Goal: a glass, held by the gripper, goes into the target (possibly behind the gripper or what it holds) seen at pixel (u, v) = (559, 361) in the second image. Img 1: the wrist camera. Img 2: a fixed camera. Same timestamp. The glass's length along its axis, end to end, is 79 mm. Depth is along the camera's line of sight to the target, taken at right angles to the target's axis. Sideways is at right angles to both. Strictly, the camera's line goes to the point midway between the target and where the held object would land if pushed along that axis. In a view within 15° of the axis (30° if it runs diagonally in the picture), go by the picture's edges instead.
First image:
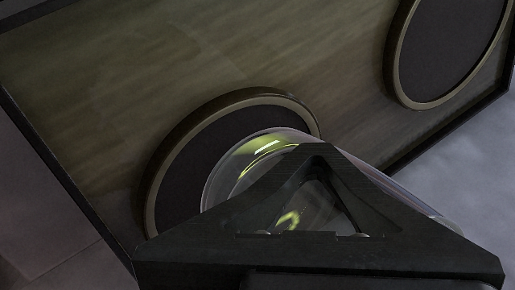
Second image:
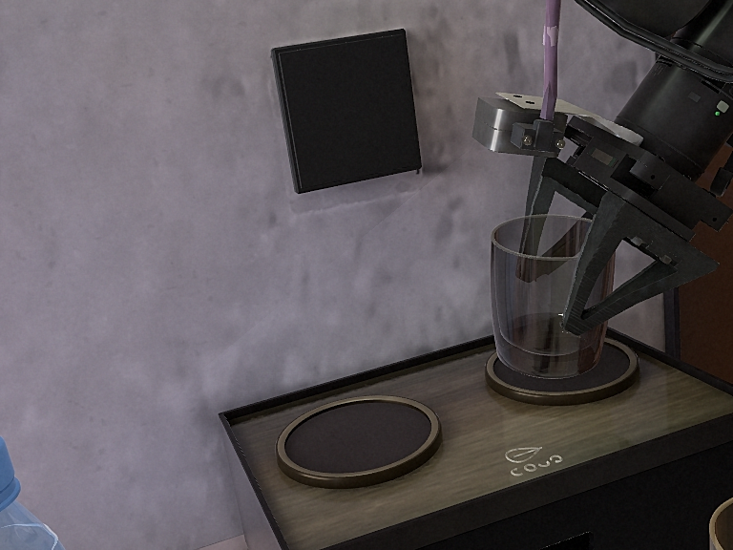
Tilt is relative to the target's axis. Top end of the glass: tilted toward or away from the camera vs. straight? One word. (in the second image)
toward

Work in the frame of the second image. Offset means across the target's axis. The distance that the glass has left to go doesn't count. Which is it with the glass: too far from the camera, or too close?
Too close to the camera, 2 mm.

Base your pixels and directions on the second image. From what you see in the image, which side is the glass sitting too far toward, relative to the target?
The left

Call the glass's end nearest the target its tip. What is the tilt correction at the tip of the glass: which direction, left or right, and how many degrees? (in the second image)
Right, 6°
